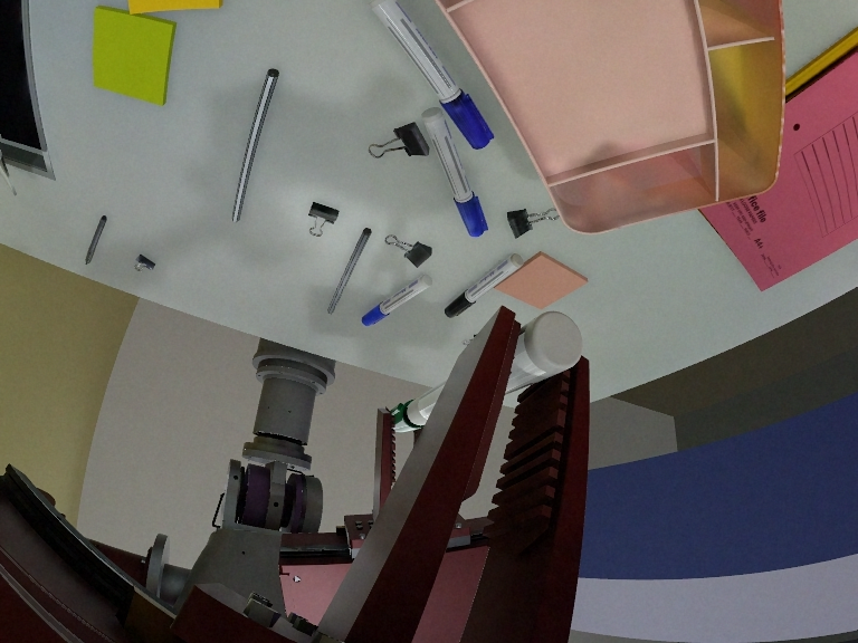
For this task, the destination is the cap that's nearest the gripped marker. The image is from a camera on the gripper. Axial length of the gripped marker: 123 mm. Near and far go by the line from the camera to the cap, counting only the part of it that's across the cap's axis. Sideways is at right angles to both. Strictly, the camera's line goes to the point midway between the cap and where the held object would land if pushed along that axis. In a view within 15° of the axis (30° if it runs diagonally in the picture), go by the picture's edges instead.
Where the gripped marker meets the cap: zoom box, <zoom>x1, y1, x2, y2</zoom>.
<zoom>350, 360, 470, 480</zoom>
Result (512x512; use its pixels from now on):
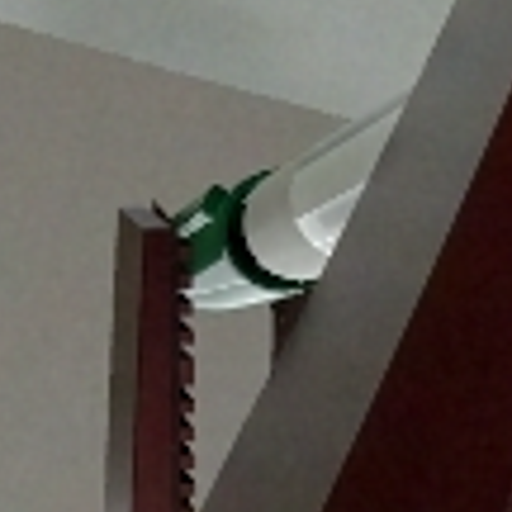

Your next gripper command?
Shift the gripped marker 2.0 mm to the far side. Then slide it straight in.

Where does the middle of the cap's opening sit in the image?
(283, 230)

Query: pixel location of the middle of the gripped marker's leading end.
(297, 225)

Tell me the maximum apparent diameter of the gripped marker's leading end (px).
113

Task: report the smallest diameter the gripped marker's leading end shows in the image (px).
109

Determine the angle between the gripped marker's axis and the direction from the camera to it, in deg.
15.8

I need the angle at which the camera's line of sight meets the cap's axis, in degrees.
16.3

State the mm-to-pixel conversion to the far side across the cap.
7.6

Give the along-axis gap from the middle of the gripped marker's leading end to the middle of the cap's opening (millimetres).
13.2

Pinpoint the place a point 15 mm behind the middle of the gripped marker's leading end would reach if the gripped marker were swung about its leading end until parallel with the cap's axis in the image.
(332, 205)

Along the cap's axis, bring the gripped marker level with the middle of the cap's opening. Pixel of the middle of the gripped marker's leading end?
(271, 239)
